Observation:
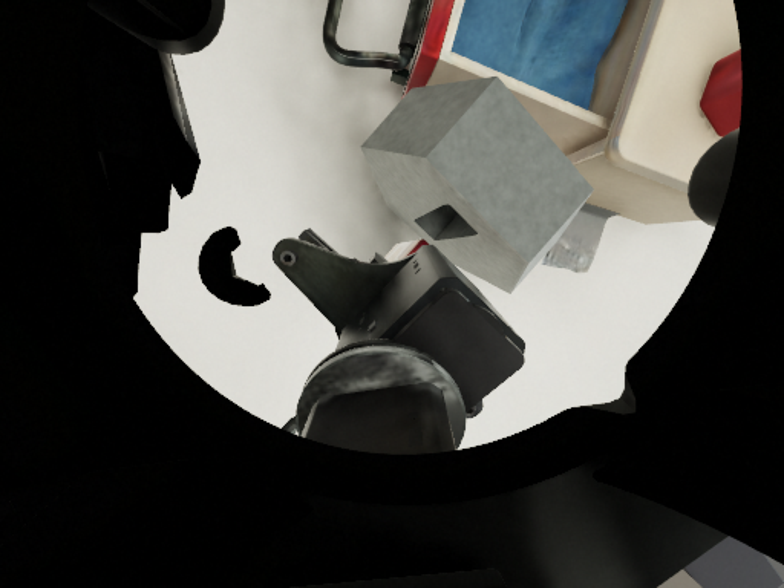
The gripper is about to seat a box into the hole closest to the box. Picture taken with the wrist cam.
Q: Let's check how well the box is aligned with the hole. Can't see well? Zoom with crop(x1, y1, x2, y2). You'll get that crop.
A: crop(360, 140, 520, 300)
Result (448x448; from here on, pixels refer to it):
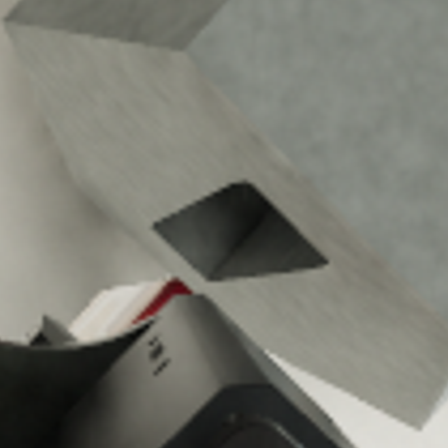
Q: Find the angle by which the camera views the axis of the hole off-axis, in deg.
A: 75
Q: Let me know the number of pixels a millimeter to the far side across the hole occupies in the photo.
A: 1.2
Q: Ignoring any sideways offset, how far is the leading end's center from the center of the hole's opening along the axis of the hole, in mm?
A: 19.3 mm
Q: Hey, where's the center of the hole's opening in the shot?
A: (223, 241)
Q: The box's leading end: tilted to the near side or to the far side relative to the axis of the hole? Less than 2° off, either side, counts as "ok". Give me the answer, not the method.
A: ok
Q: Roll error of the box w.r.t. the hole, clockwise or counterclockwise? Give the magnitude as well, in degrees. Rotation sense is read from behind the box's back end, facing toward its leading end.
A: 1° clockwise
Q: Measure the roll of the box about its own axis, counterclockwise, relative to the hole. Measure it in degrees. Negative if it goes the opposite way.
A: -1
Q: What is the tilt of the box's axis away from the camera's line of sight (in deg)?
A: 80
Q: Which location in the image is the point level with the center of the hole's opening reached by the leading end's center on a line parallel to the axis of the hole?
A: (217, 243)
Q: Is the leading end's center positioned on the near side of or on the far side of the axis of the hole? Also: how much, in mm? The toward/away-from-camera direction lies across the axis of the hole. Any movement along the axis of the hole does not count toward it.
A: Can't tell exactly from this view: probably between 4.0 mm to the near side and 11.0 mm to the far side. A closer look or another angle would help.
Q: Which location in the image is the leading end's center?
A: (160, 307)
